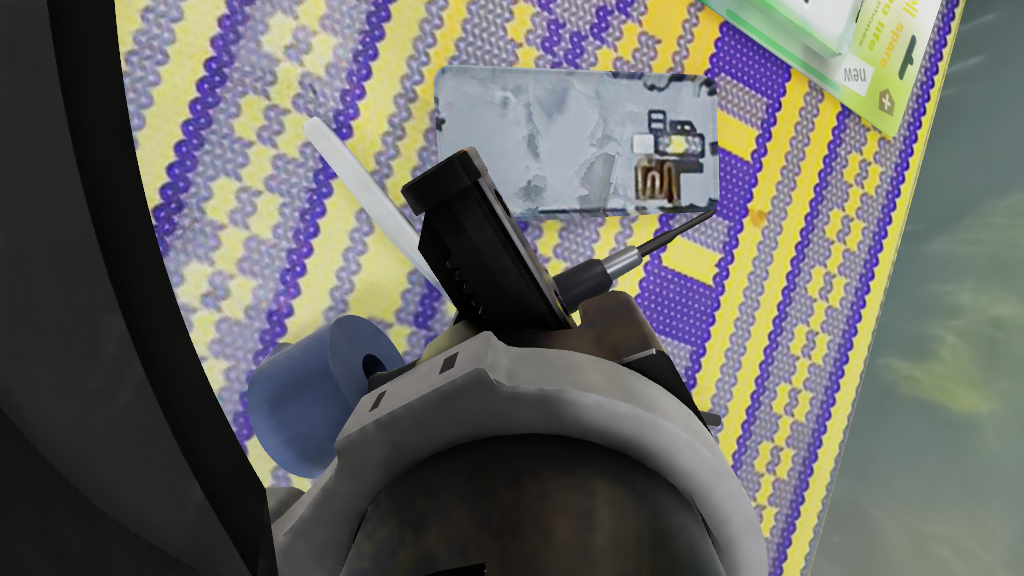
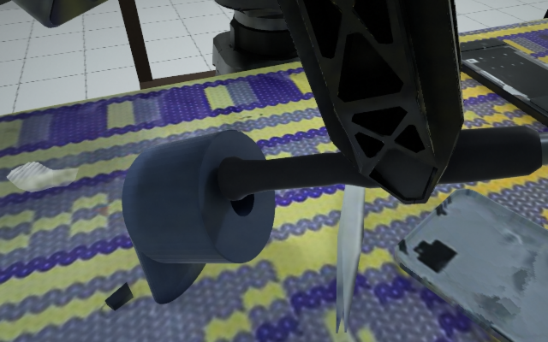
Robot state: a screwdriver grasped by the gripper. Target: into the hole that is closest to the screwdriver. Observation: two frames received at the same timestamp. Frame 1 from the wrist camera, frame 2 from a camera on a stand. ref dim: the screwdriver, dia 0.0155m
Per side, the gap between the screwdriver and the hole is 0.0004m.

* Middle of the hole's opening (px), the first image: (376, 373)
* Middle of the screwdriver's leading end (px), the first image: (380, 395)
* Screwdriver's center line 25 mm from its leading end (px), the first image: (438, 363)
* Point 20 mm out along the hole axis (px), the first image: (419, 349)
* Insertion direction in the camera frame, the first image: [-0.86, 0.47, 0.21]
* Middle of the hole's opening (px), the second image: (242, 195)
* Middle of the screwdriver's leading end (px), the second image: (229, 178)
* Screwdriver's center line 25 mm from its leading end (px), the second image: (292, 172)
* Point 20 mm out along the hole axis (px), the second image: (288, 190)
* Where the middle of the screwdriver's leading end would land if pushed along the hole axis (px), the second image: (222, 179)
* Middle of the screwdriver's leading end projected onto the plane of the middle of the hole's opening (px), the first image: (373, 399)

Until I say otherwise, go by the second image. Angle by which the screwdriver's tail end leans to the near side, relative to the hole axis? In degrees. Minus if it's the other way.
-1

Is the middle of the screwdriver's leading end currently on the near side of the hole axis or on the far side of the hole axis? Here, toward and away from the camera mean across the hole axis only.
Near side

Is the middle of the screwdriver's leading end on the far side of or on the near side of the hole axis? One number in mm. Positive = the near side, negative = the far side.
11.1

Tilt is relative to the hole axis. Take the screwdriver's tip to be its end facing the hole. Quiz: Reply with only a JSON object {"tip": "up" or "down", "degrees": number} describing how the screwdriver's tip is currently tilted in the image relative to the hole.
{"tip": "up", "degrees": 2}

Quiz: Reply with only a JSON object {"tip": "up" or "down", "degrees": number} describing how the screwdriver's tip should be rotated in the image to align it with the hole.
{"tip": "down", "degrees": 2}

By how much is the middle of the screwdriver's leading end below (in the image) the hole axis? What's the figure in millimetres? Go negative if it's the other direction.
-6.6

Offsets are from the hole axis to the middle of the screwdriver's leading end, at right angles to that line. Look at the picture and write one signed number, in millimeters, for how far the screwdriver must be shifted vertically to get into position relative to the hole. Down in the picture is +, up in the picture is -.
+6.6 mm

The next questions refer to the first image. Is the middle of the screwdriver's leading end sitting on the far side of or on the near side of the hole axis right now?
Near side

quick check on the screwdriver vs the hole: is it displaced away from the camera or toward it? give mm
toward the camera, 10.2 mm
